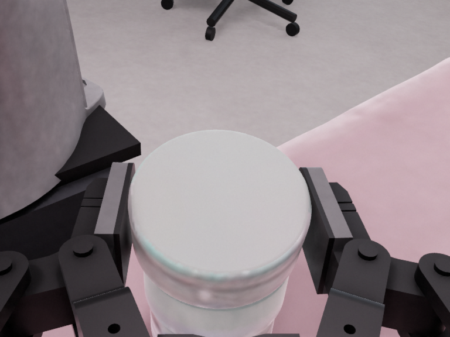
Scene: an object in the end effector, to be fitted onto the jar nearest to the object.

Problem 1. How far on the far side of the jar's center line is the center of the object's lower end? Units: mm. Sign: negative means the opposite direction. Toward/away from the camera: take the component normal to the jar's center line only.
0
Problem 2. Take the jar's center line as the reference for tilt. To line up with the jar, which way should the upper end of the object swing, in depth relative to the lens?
Away from the lens
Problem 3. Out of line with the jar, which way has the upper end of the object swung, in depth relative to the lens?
Toward the lens
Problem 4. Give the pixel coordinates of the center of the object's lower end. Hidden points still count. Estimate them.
x=217, y=229
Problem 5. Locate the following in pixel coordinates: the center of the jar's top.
x=217, y=248
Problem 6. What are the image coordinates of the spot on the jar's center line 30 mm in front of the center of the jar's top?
x=223, y=181
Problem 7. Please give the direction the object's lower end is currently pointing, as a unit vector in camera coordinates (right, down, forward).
[-0.07, 0.63, 0.77]
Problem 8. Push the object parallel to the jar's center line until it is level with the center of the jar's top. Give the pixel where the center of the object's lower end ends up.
x=215, y=248
